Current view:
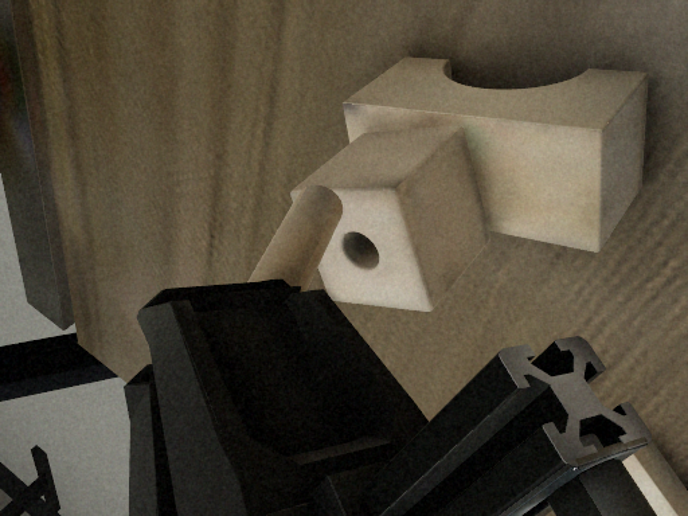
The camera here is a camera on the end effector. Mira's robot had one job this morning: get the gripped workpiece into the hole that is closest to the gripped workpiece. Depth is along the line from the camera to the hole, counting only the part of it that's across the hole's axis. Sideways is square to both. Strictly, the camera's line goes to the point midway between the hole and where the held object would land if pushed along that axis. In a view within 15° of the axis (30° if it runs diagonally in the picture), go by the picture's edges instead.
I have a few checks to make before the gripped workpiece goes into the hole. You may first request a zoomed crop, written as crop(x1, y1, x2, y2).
crop(150, 0, 480, 330)
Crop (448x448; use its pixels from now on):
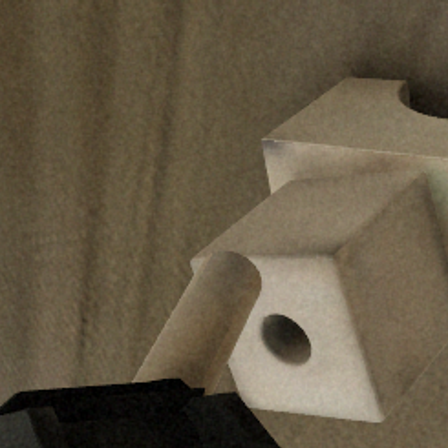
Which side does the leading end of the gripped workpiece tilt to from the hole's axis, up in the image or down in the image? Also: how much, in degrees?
Up, 14 deg
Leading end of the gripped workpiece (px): [231, 277]
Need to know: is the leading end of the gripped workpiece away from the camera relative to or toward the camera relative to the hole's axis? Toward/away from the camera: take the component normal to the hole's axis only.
Toward
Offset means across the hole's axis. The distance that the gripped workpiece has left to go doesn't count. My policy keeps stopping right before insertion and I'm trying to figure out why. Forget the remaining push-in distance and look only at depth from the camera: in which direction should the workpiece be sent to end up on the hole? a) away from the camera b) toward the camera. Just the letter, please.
a
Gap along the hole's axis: 10.6 mm
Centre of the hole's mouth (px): [284, 340]
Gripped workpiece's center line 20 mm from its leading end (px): [186, 362]
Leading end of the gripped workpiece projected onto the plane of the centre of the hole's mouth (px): [273, 242]
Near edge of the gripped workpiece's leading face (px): [249, 257]
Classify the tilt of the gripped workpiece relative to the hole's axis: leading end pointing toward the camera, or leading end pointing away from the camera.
Away
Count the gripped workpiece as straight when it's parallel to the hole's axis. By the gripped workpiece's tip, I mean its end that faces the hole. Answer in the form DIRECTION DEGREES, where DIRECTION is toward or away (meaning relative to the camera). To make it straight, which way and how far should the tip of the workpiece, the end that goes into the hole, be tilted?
toward 15
